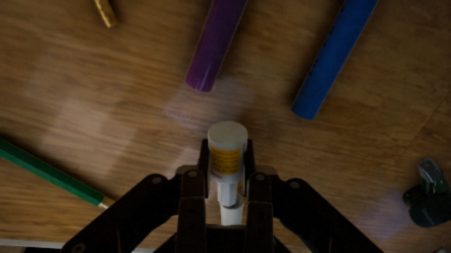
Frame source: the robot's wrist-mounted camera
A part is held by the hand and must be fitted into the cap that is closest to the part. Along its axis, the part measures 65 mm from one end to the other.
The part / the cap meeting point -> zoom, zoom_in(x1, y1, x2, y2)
zoom_in(180, 120, 300, 240)
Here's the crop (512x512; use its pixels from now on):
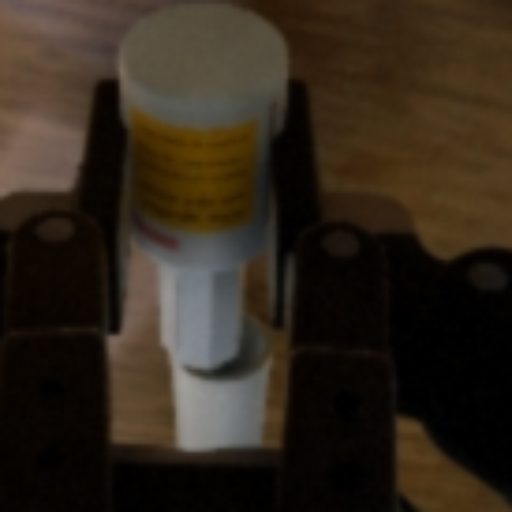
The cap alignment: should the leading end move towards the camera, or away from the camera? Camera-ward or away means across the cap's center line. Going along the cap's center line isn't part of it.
Away
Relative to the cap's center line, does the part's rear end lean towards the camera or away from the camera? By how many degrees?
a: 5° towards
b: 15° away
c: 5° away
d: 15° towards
a
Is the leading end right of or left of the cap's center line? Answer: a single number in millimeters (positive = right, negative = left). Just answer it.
-3.5
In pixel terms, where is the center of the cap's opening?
(220, 342)
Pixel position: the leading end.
(202, 336)
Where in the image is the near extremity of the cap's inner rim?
(220, 375)
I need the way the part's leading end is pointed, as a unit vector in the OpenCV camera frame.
[0.00, 0.81, 0.58]
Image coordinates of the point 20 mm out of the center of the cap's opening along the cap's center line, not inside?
(222, 261)
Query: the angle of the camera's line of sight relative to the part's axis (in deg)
40°
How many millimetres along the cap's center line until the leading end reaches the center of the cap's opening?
8.5 mm
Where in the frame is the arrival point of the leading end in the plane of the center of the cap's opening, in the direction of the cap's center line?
(202, 370)
